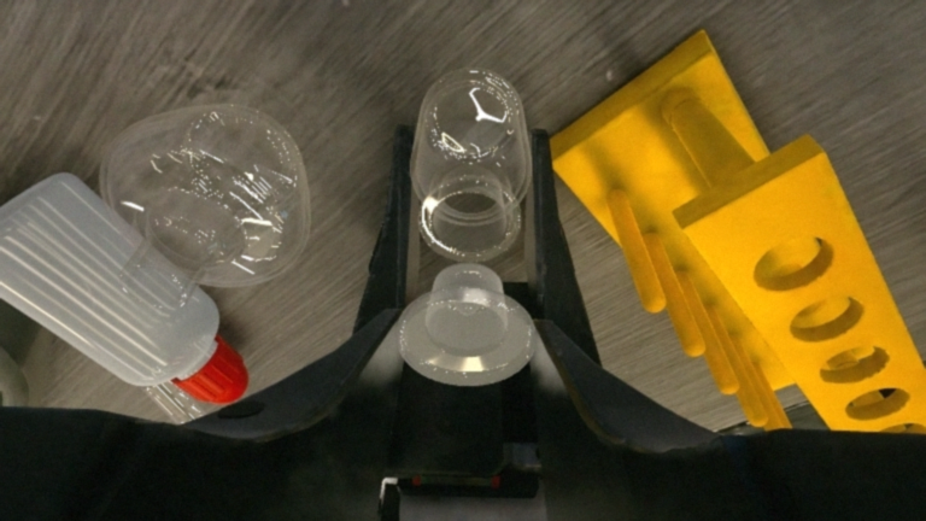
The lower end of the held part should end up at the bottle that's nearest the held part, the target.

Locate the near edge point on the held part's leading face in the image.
(468, 262)
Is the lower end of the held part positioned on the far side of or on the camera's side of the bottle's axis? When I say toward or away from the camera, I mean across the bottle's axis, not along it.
far side
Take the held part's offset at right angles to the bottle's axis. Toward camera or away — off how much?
11 mm away from the camera.
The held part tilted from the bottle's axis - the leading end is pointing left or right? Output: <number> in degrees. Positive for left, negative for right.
-0.8
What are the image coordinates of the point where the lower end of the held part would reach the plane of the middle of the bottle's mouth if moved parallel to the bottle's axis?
(468, 252)
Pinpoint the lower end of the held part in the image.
(467, 288)
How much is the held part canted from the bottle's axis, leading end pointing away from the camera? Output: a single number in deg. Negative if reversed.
0.7
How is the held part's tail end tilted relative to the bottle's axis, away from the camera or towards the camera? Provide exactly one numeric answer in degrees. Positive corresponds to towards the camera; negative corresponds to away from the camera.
0.7
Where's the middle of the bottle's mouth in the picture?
(469, 224)
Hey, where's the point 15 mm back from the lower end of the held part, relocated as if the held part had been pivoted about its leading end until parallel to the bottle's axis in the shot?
(467, 325)
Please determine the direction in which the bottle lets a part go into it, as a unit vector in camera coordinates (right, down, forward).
[0.02, -0.65, 0.76]
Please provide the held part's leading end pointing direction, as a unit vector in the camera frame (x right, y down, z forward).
[0.04, -0.64, 0.77]
